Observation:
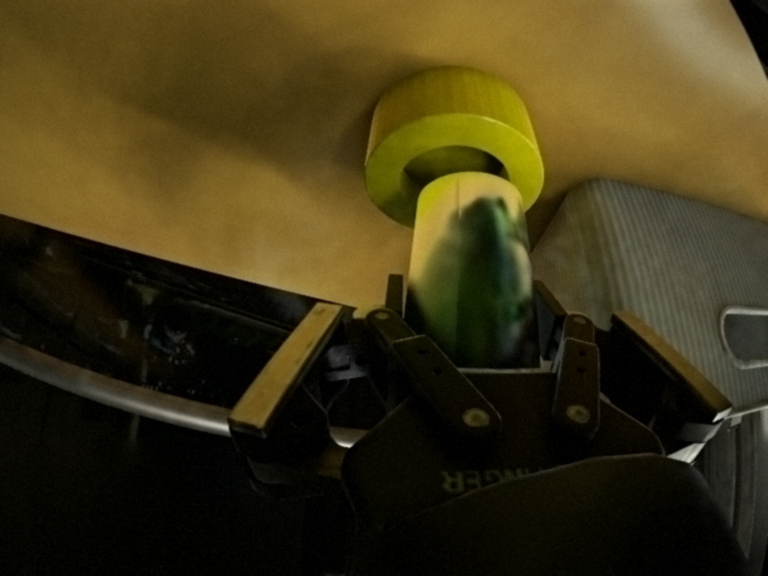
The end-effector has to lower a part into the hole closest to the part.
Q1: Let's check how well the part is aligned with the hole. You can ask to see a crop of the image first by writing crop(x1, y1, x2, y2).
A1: crop(310, 110, 620, 420)
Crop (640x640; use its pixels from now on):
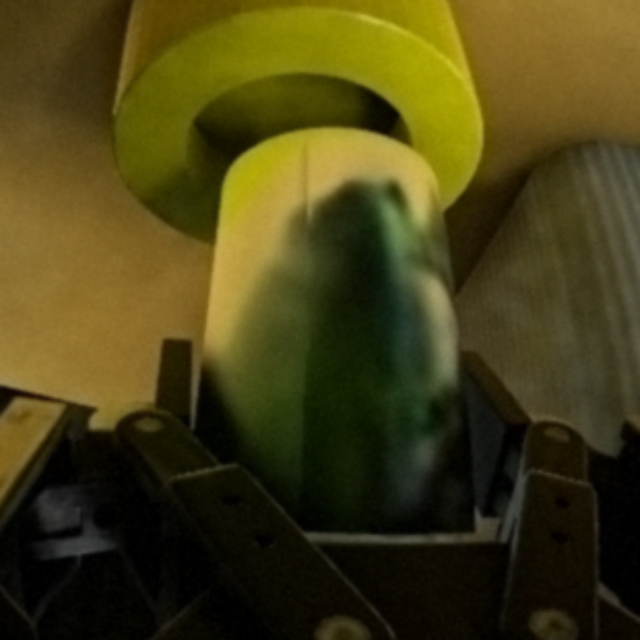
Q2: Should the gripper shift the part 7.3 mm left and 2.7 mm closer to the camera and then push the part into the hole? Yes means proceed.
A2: No. Tilt the part's rear end 2° right and 10° closer to the camera, pivoting on its leading end. Then make that move, and slide it straight in.
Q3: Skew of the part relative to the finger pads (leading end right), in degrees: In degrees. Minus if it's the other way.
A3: 1
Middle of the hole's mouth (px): [298, 158]
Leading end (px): [330, 178]
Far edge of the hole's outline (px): [304, 225]
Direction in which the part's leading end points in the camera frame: [0.07, -0.97, 0.25]
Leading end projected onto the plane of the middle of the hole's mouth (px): [328, 163]
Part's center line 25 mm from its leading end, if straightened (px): [336, 265]
